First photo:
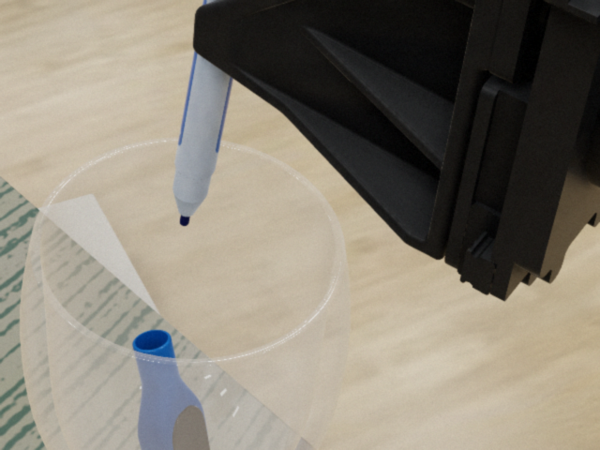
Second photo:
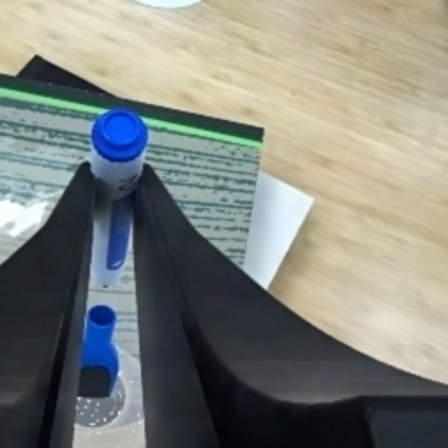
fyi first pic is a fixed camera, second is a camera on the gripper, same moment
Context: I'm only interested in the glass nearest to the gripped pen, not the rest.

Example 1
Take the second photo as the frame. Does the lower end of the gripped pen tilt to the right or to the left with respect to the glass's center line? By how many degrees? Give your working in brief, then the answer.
Lower end at [105, 284]
50 mm back along its center line: [111, 223]
If it were straight, that would be at [107, 202]
The difference has a component of 3.7 px to the right
At about 4.21 px/mm, that's 3.7 / 4.21 = 0.9 mm
Its tail end leans asin(0.9 / 50) = 1° that way, so its lower end points to the left
Final answer: Left, 1°
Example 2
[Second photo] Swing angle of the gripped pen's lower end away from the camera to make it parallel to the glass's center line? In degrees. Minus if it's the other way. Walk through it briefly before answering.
If it were straight, the gripped pen would be seen about 23° from end-on
It's seen about 17° from end-on
Its tail end leans 23 - 17 = 6° nearer to the camera, so its lower end points further from the camera
Final answer: -6
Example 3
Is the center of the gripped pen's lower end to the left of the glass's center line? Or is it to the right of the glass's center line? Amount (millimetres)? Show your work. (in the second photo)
Lower end at [105, 284], glass at [91, 299]
Gap along the axis ≈ 1.2 mm
Pushed straight in, it lands at [105, 285]
Its miss has a component of 13.4 px to the right
Scale that way ≈ 3.34 px/mm
Offset = 13.4 / 3.34 = 4.0 mm
Final answer: Right, 4.0 mm
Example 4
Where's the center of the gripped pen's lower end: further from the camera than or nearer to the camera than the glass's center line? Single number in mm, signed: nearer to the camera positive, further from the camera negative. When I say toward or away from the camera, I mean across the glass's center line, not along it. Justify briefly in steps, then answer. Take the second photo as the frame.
The second photo: lower end at [105, 284], glass at [91, 299]
The first photo: lower end at [183, 224], glass at [189, 244]
Let g be the gap along the axis, d the offset away from the second photo's camera, and s the offset to the right in the second photo
s ≈ 4.0 mm
In the second photo it looks 4.4 mm out along the axis: 0.37 g + 0.93 d - 0.02 s = 4.4
In the first photo it looks 5.0 mm out along the axis: 0.69 g + 0.39 d + 0.61 s = 5.0
Solving: g = 1.3 mm, d = 4.3 mm
Final answer: -4.3
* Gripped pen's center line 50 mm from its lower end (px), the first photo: [210, 83]
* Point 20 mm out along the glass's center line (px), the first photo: [191, 187]
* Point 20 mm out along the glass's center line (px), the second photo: [91, 272]
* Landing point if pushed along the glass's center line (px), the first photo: [183, 227]
